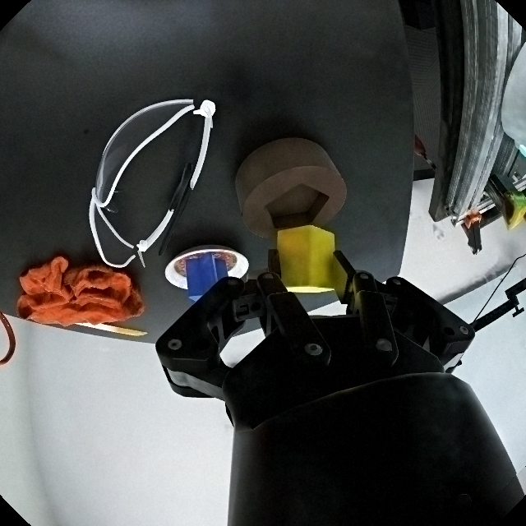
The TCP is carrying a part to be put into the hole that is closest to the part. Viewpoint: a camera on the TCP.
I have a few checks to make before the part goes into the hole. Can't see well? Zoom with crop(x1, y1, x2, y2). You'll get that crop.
crop(190, 90, 390, 290)
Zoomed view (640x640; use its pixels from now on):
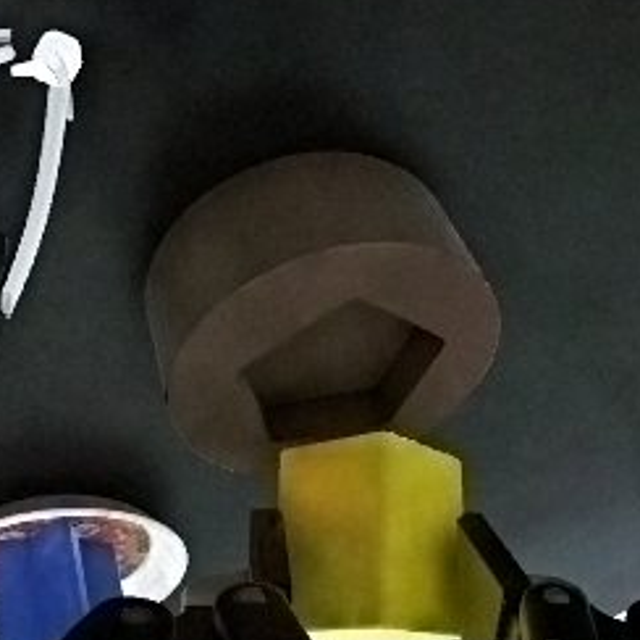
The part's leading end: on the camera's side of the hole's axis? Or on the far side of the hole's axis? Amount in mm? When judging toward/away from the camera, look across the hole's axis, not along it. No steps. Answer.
Far side, 20.0 mm
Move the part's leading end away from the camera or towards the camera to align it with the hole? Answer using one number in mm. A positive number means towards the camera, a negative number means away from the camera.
20.0
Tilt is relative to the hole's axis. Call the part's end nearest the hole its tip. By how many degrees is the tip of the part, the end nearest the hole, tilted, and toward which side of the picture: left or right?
18.8° to the right
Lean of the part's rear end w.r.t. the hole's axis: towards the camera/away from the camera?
Away
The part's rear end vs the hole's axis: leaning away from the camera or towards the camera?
Away
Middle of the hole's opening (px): (340, 378)
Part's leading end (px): (367, 463)
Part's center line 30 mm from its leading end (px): (367, 595)
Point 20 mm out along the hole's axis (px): (370, 455)
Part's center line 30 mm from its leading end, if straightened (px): (409, 581)
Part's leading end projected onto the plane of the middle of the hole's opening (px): (354, 428)
